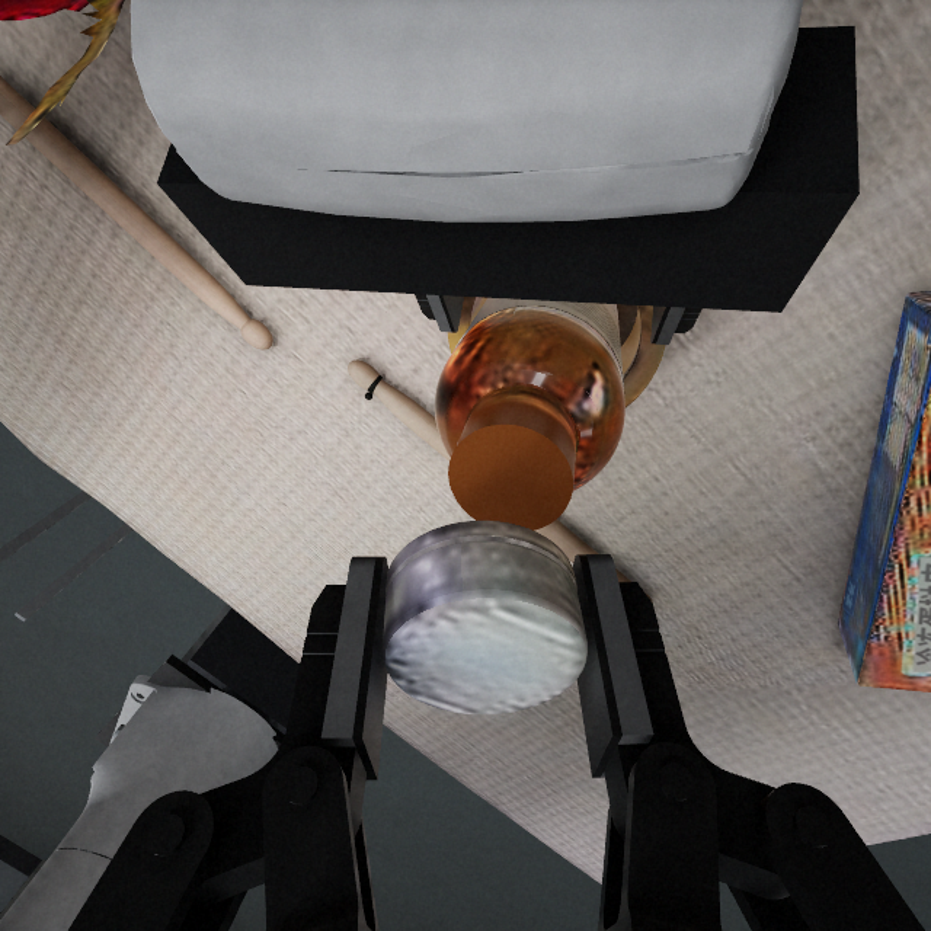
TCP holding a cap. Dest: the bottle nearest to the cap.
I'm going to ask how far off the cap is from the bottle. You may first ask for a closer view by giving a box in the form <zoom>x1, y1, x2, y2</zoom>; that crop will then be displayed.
<zoom>220, 310, 650, 740</zoom>
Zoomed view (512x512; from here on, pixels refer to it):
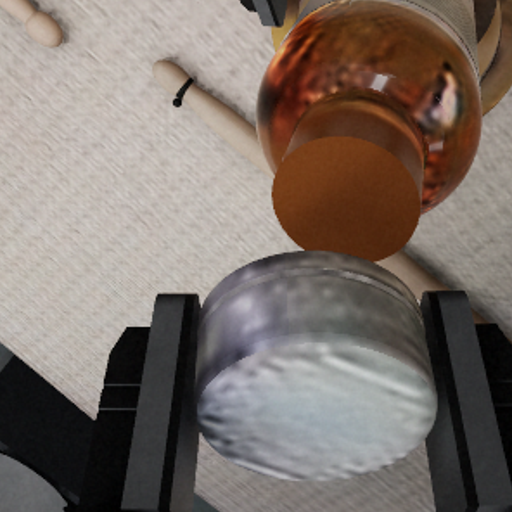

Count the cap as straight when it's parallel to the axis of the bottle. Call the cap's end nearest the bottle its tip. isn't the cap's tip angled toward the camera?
yes

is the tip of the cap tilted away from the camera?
no

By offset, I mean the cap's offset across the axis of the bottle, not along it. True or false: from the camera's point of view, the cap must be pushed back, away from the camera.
False

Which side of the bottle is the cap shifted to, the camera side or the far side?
The far side, 3.3 mm.

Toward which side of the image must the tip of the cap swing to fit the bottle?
Right

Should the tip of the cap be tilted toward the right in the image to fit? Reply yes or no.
yes

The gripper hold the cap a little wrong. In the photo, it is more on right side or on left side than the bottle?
Right side

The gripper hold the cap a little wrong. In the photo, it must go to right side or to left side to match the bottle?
Left side

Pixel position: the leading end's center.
(309, 330)

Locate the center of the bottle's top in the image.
(344, 204)

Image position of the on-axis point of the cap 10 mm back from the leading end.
(311, 375)

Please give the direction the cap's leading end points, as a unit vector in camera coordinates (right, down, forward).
[-0.01, -0.62, 0.78]

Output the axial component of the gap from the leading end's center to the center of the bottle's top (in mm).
38.7

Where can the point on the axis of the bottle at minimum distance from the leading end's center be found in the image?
(308, 315)
